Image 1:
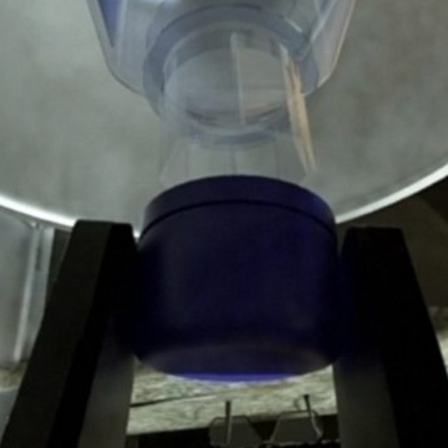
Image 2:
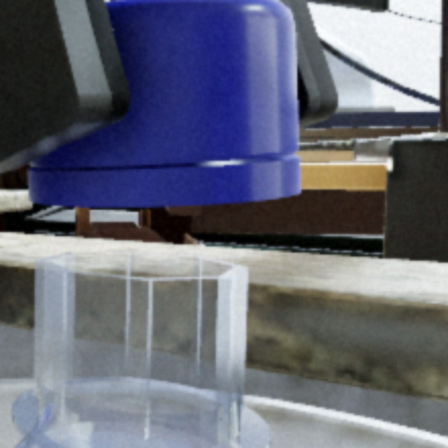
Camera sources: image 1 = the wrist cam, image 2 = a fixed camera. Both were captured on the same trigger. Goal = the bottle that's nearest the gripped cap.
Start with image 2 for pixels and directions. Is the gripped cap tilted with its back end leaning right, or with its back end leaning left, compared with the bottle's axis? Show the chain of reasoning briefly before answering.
Leading end at (156, 194)
20 mm back along its center line: (151, 31)
If it were straight, that would be at (159, 31)
The difference has a component of 7.7 px left
At about 8.6 px/mm, that's 7.7 / 8.6 = 0.9 mm
Its back end leans asin(0.9 / 20) = 3° that way, so its leading end points right
=> left

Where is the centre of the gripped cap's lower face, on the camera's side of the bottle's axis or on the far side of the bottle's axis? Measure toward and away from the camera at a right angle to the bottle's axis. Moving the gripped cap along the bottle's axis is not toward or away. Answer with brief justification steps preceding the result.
Image 2: leading end at (156, 194), bottle at (138, 262)
Image 1: leading end at (238, 232), bottle at (238, 177)
Let g be the gap along the axis, d the offset away from image 2's camera, and s the offset to the right in image 2
s ≈ 2.1 mm
In image 2 it looks 8.5 mm out along the axis: 0.99 g + 0.13 d = 8.5
In image 1 it looks -0.6 mm across the axis (right is positive): 0.82 d + 0.58 s = -0.6
Solving: g = 8.9 mm, d = -2.2 mm
=> camera's side

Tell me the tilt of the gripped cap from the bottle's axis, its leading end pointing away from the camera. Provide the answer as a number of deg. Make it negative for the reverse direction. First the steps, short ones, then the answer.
Leading end at (156, 194)
20 mm back along its center line: (151, 31)
If it were straight, that would be at (159, 31)
The difference has a component of 1.3 px towards the camera
At about 1.56 px/mm, that's 1.3 / 1.56 = 0.8 mm
Its back end leans asin(0.8 / 20) = 2° that way, so its leading end points away from the camera
=> 2
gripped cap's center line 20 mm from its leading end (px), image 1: (238, 352)
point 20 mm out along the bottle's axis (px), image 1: (246, 288)
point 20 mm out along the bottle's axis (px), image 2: (140, 106)
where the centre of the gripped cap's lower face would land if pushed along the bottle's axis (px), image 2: (155, 265)
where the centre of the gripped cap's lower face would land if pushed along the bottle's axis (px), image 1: (235, 187)
